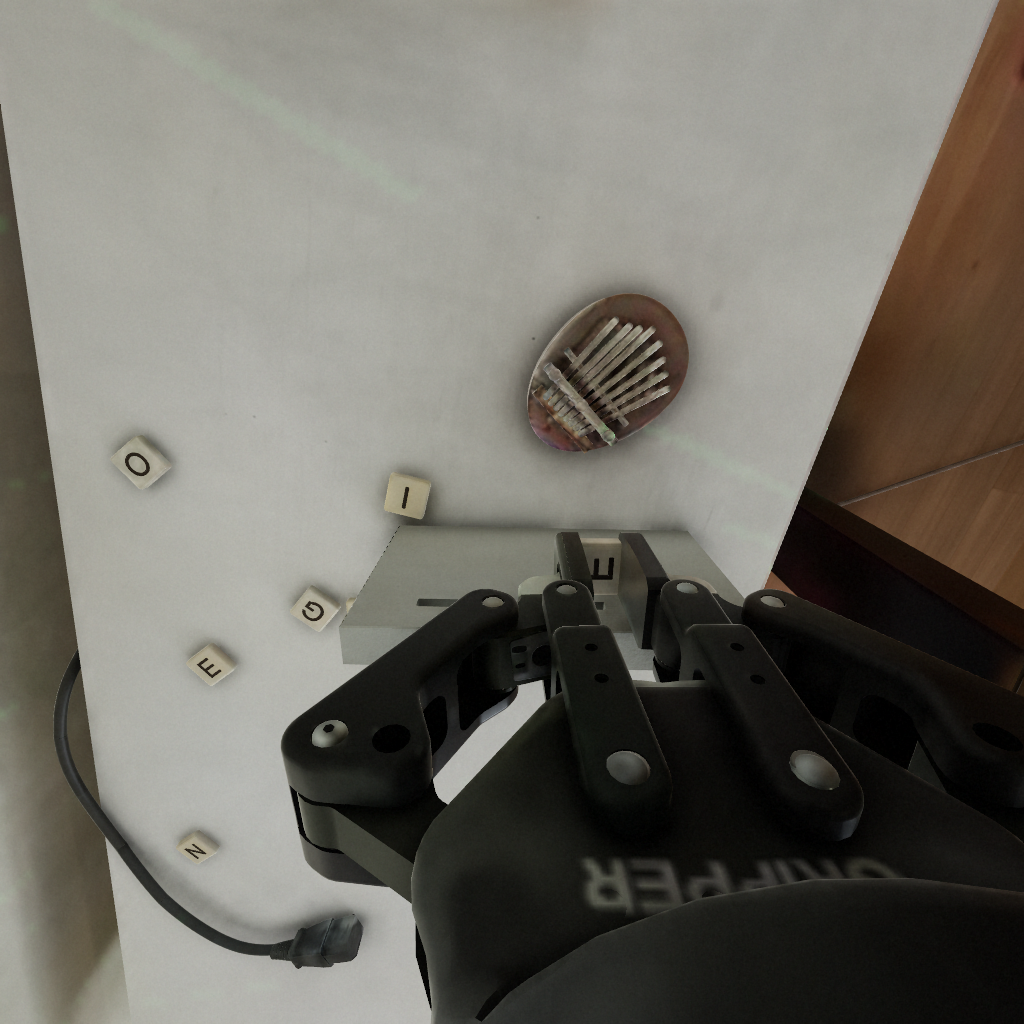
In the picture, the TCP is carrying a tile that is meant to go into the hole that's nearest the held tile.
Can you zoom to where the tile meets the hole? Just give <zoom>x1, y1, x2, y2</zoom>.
<zoom>510, 490, 660, 640</zoom>
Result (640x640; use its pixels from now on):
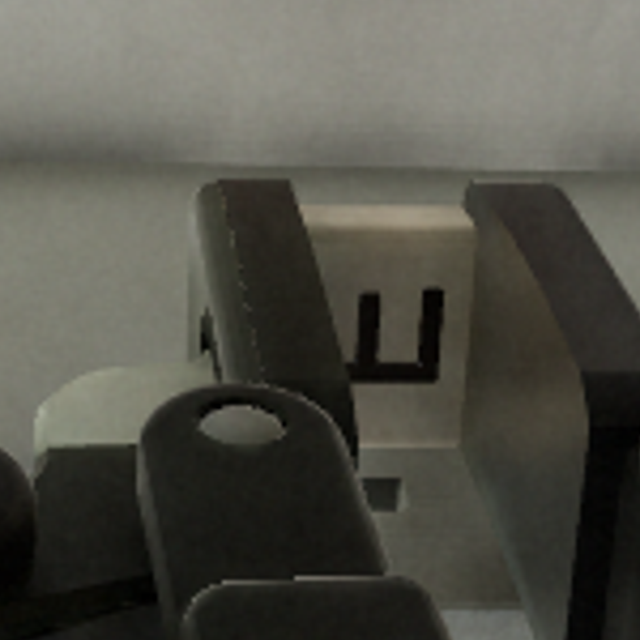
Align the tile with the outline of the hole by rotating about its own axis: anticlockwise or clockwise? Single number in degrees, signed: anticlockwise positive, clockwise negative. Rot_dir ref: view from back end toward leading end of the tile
0
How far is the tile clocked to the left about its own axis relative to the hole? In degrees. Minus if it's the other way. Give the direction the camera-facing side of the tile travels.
0
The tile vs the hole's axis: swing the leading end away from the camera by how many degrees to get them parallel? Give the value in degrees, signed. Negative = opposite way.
1
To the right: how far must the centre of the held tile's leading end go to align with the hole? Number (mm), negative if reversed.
-5.3
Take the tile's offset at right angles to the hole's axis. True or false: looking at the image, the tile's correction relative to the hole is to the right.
False
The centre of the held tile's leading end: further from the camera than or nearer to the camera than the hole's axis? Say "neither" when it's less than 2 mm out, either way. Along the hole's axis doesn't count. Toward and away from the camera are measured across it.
Nearer
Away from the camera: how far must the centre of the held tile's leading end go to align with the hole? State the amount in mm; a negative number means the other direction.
3.9
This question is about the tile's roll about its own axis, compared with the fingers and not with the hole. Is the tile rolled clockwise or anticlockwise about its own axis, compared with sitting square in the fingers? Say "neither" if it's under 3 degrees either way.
neither
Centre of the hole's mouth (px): (287, 492)
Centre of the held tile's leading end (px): (357, 437)
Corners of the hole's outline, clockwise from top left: (167, 473), (400, 478), (411, 511), (171, 506)
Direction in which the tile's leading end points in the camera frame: [0.00, 0.95, 0.33]
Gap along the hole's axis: 8.0 mm
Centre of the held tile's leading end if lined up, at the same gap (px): (293, 407)
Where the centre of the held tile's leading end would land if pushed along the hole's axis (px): (350, 523)
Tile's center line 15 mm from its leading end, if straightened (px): (371, 267)
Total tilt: 1 degree
